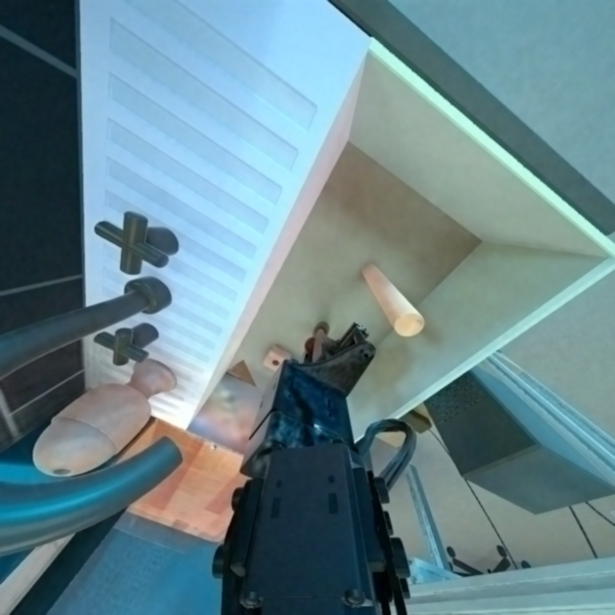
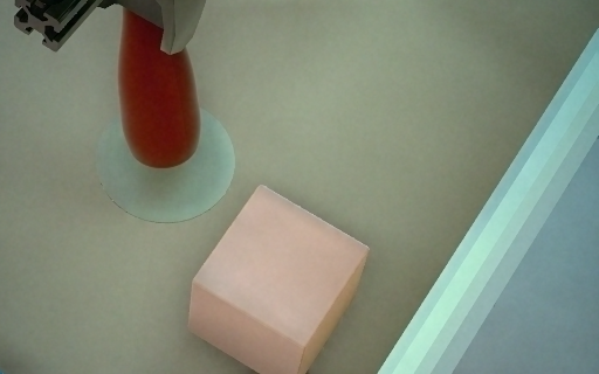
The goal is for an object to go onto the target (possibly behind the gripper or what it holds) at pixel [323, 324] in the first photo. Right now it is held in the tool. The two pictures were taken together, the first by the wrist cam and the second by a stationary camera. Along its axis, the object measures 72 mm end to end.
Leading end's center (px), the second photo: (164, 143)
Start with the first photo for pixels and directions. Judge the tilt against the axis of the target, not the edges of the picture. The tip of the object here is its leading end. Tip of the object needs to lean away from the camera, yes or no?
No
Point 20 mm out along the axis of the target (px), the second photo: (167, 120)
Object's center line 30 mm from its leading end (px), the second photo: (153, 55)
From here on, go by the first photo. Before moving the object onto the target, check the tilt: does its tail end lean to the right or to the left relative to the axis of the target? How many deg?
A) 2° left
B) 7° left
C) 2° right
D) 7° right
B
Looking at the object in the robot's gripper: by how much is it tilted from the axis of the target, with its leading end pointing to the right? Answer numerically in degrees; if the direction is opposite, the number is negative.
7
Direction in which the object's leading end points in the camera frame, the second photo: [0.02, 0.65, 0.76]
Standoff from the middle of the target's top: 0.0080 m
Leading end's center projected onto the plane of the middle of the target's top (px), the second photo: (163, 158)
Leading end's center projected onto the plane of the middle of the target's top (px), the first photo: (323, 324)
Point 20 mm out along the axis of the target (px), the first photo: (323, 332)
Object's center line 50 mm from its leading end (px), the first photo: (315, 341)
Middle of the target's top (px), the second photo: (165, 159)
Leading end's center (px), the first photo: (323, 327)
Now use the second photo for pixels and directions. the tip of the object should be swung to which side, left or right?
left
